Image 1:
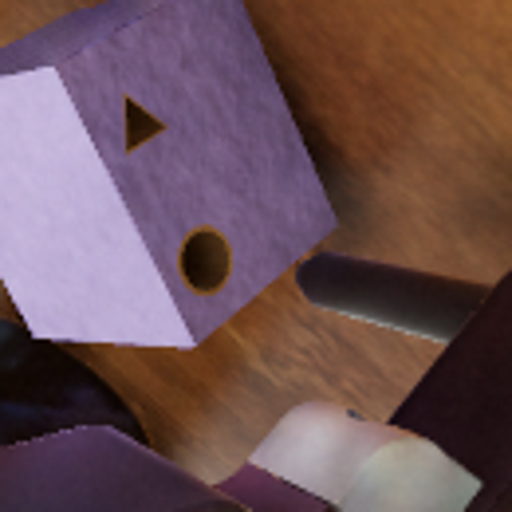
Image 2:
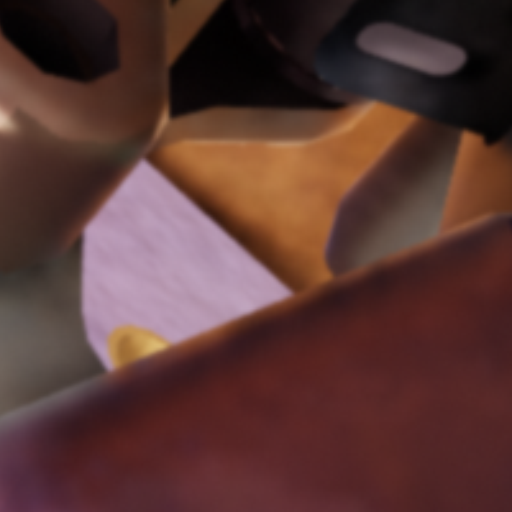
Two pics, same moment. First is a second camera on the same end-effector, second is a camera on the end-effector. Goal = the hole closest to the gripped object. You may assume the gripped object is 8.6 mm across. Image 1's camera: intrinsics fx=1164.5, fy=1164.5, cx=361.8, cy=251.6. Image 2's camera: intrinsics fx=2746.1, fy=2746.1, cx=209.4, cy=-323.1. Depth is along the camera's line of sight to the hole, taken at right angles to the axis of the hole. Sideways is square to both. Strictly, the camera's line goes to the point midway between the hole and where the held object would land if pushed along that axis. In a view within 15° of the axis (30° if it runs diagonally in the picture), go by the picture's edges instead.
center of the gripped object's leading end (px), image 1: [310, 275]
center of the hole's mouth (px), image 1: [205, 260]
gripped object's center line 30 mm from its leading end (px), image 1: [428, 304]
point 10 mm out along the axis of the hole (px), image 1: [247, 260]
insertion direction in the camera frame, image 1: [-0.73, 0.02, 0.69]
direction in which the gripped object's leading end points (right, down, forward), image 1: [-0.55, -0.11, 0.83]
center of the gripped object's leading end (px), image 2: [351, 265]
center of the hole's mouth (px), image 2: [162, 377]
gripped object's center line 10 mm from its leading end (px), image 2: [417, 193]
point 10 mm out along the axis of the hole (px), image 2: [235, 295]
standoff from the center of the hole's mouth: 16.9 mm
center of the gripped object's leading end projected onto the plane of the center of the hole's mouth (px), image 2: [227, 403]
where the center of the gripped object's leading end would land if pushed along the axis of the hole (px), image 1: [237, 276]

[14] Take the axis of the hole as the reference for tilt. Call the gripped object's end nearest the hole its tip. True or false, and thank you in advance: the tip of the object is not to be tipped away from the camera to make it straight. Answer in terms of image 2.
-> True

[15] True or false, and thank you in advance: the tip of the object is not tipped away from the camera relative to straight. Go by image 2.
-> False

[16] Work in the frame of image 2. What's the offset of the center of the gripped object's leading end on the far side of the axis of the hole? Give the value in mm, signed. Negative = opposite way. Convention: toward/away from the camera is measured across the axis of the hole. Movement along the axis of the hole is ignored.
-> 4.6

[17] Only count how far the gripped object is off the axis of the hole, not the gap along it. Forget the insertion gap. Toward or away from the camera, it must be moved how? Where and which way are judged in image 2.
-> Toward the camera
